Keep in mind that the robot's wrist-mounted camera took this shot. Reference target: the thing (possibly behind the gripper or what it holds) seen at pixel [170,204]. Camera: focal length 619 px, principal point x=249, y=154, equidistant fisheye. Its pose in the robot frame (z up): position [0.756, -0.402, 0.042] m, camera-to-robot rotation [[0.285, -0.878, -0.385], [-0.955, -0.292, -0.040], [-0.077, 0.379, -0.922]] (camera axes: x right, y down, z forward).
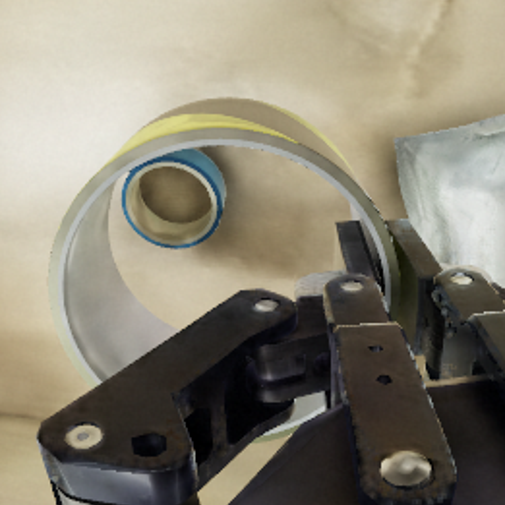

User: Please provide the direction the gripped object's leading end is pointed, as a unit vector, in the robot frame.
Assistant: [-0.19, 0.02, -0.98]
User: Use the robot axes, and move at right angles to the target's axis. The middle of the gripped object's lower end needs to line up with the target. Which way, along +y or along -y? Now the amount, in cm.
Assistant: +y, 2.10 cm
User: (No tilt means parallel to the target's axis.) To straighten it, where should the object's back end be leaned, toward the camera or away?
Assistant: It should be leaned away from the camera.
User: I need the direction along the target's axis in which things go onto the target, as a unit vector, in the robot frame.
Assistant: [0.00, 0.00, -1.00]
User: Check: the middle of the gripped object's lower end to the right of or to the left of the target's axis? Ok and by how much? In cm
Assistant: right, 2.10 cm
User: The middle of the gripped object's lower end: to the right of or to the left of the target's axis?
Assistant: right
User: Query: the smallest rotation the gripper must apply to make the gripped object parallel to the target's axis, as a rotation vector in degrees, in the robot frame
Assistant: [-1, -11, 0]
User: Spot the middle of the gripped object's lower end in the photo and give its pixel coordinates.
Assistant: x=229, y=233
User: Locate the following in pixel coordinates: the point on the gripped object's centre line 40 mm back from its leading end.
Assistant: x=224, y=284
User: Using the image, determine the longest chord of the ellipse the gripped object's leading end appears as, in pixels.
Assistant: 268 px
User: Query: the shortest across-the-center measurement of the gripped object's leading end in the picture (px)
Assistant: 252 px
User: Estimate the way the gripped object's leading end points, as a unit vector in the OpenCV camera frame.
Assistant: [0.00, -0.21, 0.98]
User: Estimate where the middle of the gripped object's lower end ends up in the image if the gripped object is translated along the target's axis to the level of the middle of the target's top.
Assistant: x=232, y=218
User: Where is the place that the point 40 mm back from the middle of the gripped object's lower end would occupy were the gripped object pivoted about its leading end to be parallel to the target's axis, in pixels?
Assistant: x=213, y=308
